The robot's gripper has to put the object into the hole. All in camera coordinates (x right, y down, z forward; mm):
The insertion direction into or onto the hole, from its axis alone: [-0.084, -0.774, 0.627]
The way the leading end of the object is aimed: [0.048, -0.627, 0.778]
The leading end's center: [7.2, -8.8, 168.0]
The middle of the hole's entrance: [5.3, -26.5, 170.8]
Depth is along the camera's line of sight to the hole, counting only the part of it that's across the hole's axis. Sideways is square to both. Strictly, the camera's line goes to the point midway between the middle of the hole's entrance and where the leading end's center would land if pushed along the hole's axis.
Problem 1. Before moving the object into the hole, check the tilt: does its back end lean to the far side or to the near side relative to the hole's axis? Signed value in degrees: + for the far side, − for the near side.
-13.1
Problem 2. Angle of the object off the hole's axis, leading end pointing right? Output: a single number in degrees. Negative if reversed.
5.8
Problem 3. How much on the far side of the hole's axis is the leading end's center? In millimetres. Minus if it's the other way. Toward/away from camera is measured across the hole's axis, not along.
9.0
